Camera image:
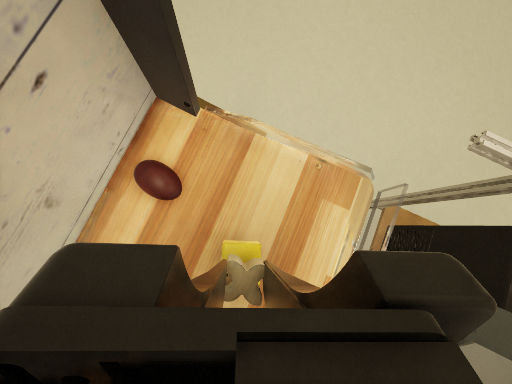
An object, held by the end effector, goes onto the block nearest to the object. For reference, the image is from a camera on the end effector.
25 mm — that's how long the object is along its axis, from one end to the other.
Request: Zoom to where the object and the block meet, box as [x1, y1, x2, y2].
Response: [170, 220, 290, 340]
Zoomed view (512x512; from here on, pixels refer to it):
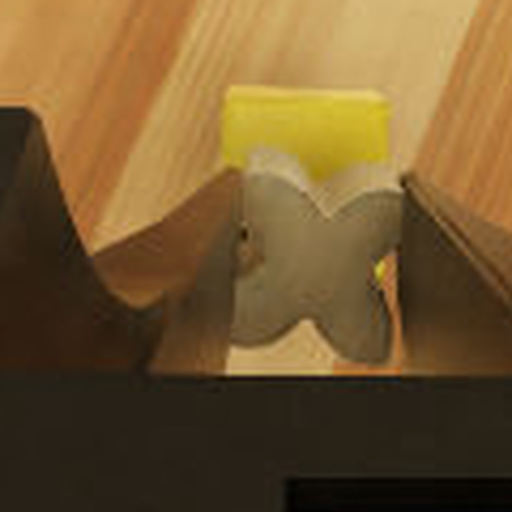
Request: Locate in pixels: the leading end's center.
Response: x=310, y=228
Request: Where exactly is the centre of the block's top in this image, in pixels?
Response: x=304, y=188
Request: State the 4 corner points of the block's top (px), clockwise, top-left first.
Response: x=224, y=96, x=390, y=101, x=384, y=280, x=214, y=278
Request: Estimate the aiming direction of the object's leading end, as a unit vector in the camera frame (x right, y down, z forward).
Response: [-0.09, 0.12, 0.99]
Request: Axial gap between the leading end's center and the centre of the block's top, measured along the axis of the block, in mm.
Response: Can't tell exactly when looking along the axis: probably 0 to 11 mm. A look from the side would help.
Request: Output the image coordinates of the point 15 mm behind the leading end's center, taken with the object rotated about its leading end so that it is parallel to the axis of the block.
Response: x=315, y=248
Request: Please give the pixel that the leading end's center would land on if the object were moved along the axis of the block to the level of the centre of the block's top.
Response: x=309, y=224
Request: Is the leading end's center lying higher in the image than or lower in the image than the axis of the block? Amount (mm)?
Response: 5.9 mm lower
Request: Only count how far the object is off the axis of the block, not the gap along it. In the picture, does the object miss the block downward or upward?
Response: It misses downward in the picture.
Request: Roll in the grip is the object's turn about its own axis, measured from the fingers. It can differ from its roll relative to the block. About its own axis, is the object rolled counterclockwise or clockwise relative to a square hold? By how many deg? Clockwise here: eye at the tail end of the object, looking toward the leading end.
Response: 7° clockwise
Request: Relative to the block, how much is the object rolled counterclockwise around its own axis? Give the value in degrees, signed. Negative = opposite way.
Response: -7
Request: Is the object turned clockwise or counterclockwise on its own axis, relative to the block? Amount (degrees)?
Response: 7° clockwise
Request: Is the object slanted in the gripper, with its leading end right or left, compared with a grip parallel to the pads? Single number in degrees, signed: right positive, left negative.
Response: -1
